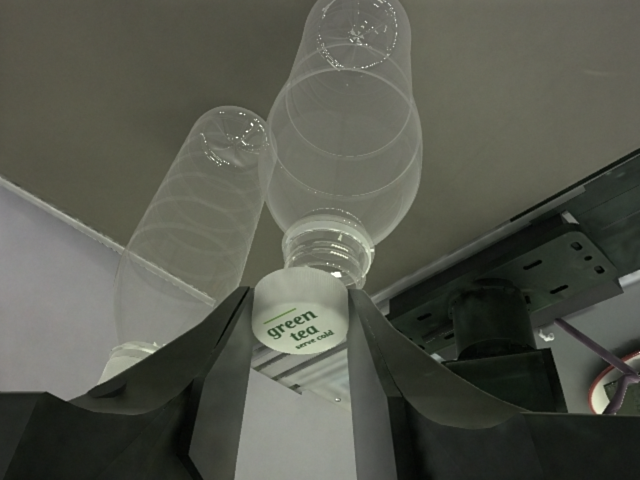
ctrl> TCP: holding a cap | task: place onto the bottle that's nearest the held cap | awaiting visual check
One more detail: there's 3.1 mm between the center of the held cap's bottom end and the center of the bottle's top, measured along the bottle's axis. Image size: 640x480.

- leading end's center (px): x=301, y=297
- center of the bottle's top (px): x=322, y=288
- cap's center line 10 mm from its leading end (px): x=300, y=323
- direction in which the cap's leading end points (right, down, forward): [0.00, -0.72, 0.70]
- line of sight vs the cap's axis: 53°
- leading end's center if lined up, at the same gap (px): x=321, y=295
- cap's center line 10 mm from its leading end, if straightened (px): x=296, y=323
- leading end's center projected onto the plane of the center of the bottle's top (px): x=302, y=290

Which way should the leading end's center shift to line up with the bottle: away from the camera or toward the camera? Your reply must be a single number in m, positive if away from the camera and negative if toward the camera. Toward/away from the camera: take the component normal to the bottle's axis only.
-0.0027

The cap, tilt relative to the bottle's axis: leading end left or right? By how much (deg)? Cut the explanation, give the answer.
left, 7°

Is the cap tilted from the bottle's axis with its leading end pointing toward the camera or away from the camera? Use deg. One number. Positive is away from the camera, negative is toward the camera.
0
